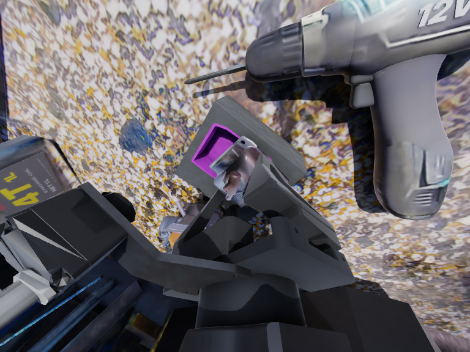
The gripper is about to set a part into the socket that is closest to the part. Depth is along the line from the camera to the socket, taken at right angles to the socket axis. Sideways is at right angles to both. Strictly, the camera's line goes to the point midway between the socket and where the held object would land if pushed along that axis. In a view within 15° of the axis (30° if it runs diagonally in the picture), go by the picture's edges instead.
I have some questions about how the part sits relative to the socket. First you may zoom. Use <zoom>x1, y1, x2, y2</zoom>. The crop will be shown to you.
<zoom>150, 70, 340, 260</zoom>
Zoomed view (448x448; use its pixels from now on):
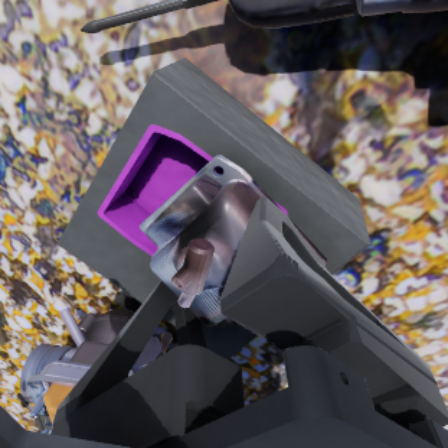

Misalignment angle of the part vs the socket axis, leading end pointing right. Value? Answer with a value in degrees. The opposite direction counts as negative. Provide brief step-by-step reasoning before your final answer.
Leading end at [231, 242]
30 mm back along its center line: [214, 275]
If it were straight, that would be at [218, 280]
The difference has a component of 5.7 px left
At about 2.52 px/mm, that's 5.7 / 2.52 = 2.3 mm
Its back end leans asin(2.3 / 30) = 4° that way, so its leading end points right
Final answer: +4

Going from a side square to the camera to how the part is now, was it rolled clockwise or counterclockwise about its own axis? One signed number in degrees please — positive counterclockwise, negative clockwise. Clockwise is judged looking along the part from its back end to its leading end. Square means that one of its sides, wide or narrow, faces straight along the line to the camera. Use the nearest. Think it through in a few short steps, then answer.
Across its leading end, its midline runs from [182, 187] to [278, 294]
Square to the camera, that would run from [166, 209] to [297, 276]
So it's rolled about 24° clockwise
Final answer: -24

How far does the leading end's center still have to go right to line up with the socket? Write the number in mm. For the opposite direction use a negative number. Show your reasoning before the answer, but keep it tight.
Leading end at [231, 242], socket at [187, 215]
Gap along the axis ≈ 9.1 mm
Pushed straight in, it lands at [234, 233]
Its miss has a component of 49.9 px right
Scale that way ≈ 2.09 px/mm
Offset = 49.9 / 2.09 = 23.9 mm
Final answer: -23.9

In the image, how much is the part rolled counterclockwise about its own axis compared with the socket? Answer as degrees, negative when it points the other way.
-10

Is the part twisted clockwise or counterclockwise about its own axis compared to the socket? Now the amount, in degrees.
clockwise, 10°
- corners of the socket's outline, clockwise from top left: [161, 119], [285, 216], [208, 293], [101, 215]
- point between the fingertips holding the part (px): [220, 246]
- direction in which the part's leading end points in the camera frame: [0.29, -0.45, 0.84]
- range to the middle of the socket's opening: 19.2 cm
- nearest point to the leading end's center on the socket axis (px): [182, 224]
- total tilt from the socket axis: 5°
